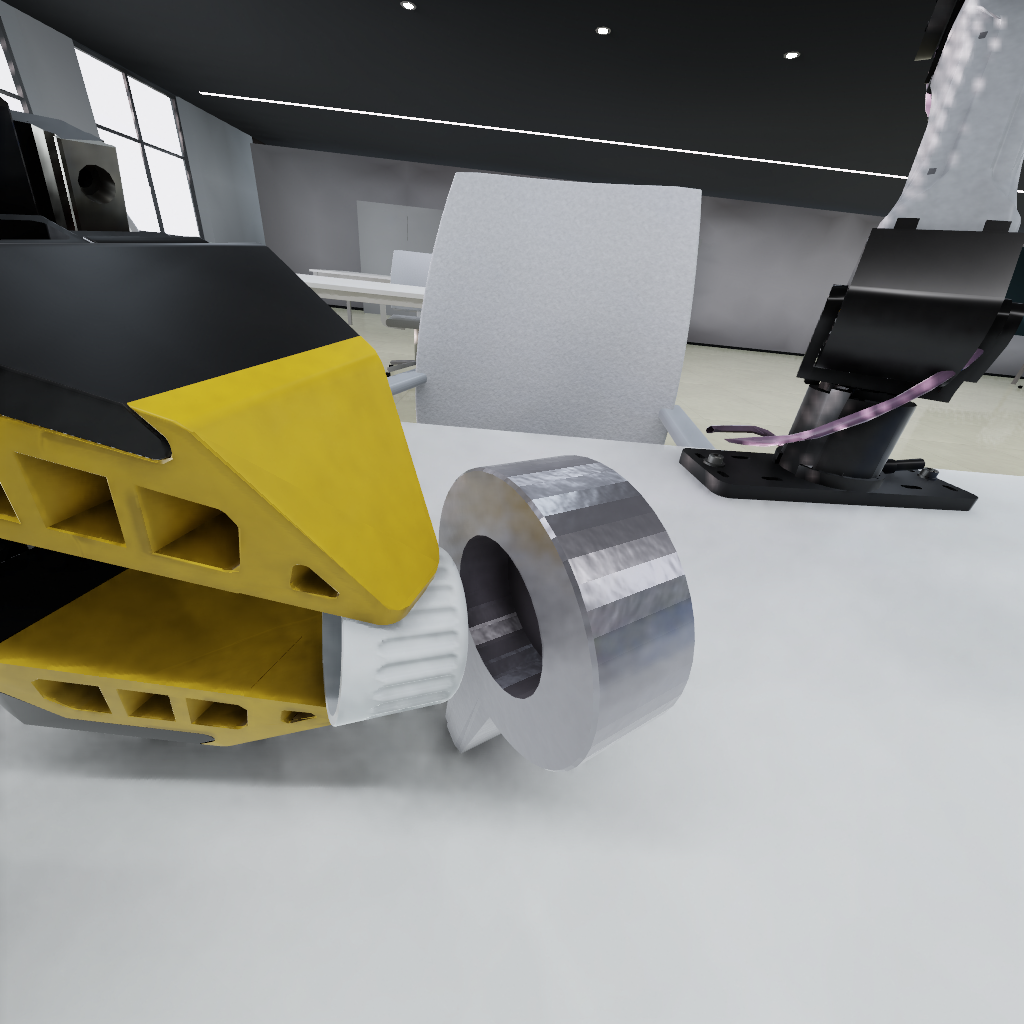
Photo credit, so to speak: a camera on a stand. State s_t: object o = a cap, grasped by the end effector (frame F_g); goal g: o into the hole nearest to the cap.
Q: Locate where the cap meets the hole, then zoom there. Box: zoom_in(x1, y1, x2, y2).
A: zoom_in(270, 460, 580, 770)
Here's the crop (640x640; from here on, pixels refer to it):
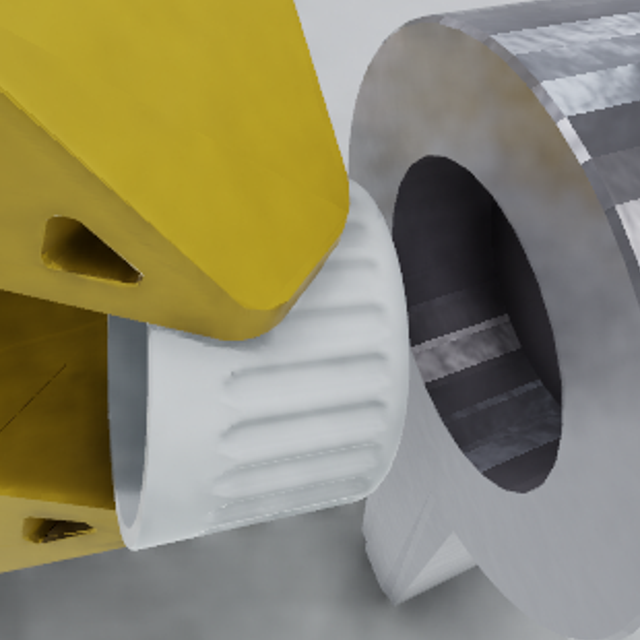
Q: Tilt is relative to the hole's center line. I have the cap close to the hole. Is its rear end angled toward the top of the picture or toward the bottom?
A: Top
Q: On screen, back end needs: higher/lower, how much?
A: Lower, 11°
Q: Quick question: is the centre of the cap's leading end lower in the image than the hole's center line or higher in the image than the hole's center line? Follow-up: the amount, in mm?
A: 2.3 mm higher
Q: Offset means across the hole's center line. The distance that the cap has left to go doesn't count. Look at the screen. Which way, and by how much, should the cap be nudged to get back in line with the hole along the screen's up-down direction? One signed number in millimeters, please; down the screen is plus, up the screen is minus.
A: +2.3 mm
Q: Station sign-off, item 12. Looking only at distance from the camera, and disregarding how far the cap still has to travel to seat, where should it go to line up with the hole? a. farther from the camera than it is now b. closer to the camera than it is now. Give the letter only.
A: b
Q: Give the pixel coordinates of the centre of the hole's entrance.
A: (464, 321)
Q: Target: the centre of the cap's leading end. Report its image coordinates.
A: (354, 331)
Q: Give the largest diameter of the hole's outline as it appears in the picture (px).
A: 352
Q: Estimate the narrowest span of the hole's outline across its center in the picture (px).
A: 141
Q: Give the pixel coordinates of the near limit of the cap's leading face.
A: (414, 310)
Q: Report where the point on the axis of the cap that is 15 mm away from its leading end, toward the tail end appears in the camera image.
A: (188, 348)
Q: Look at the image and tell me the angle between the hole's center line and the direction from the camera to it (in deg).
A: 66
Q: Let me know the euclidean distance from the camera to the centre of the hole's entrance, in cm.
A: 8.2 cm
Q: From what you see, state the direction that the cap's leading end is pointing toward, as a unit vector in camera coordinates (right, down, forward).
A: [0.87, 0.02, 0.49]
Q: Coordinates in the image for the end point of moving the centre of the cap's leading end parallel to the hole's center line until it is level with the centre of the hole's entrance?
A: (425, 307)
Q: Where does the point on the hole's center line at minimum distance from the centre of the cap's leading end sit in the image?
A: (388, 346)
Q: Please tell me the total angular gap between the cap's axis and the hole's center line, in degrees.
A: 12
